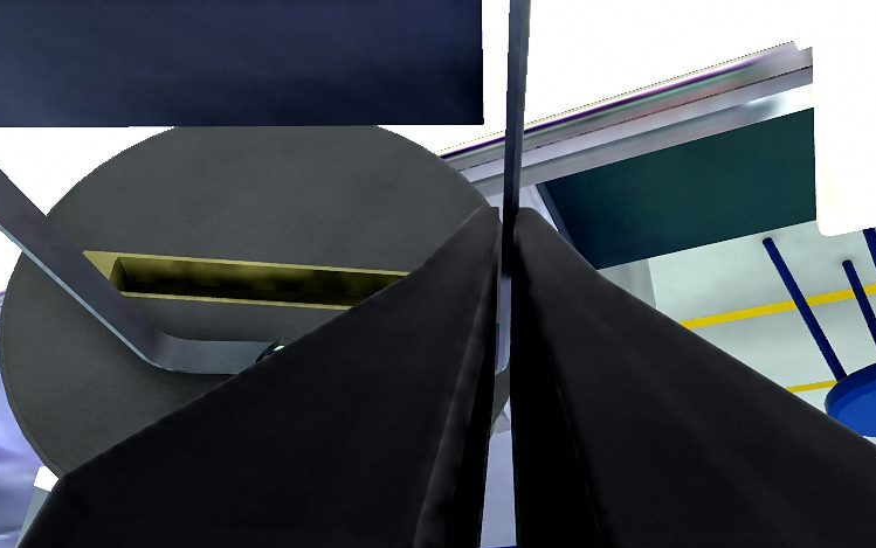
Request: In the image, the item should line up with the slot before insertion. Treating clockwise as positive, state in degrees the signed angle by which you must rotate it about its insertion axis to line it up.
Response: -2.1°
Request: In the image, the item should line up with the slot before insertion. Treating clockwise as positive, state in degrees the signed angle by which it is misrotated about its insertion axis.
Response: +2.1°
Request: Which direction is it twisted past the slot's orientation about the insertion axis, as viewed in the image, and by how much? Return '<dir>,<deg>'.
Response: clockwise,2.1
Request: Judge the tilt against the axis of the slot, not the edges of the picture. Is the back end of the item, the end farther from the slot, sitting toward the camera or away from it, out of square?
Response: Toward the camera
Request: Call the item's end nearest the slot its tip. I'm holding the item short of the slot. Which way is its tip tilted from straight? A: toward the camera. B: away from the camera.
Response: B
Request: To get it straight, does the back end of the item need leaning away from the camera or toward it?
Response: Away from the camera
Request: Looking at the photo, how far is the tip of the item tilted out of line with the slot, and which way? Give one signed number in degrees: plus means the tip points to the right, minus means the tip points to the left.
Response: 10.9°
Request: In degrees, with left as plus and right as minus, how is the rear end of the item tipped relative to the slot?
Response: +10.9°
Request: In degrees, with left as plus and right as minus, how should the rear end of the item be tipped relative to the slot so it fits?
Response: -10.9°
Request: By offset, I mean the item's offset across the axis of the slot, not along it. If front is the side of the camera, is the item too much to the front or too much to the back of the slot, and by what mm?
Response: Too much to the front, 28 mm.
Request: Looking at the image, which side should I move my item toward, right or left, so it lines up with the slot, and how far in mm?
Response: Left, 10 mm
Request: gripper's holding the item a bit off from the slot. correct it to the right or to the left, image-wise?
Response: to the left
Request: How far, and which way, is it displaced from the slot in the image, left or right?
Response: 10 mm right
